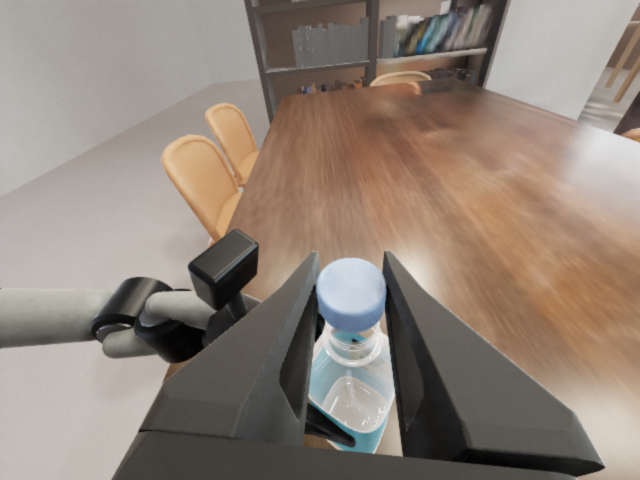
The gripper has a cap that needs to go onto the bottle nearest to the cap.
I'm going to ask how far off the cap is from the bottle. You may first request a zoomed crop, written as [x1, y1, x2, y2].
[300, 250, 420, 370]
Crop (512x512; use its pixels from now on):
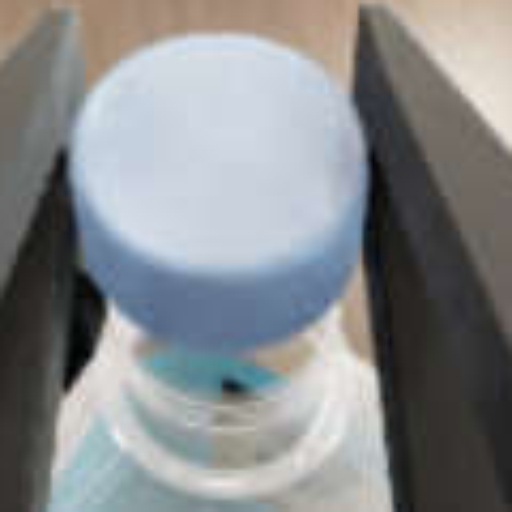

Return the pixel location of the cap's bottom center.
(218, 222)

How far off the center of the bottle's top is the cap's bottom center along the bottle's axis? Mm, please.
10 mm

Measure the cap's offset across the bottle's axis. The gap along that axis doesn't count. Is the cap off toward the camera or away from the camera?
away from the camera

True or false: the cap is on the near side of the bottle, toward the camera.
False

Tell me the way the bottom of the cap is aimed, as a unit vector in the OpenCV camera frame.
[0.10, 0.70, 0.71]

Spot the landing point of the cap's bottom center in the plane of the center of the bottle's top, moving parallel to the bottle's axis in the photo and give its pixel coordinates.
(219, 275)

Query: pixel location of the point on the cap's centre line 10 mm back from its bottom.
(217, 172)

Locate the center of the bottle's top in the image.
(221, 293)

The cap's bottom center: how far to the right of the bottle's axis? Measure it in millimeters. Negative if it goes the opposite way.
0

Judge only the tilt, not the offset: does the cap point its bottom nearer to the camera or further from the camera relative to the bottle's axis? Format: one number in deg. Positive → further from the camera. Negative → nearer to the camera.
5

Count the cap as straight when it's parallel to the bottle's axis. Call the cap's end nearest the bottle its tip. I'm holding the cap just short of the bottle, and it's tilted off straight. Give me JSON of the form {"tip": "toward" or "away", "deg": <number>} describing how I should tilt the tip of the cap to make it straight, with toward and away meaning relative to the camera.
{"tip": "toward", "deg": 5}

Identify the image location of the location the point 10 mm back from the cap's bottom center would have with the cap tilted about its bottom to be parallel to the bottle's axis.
(217, 165)
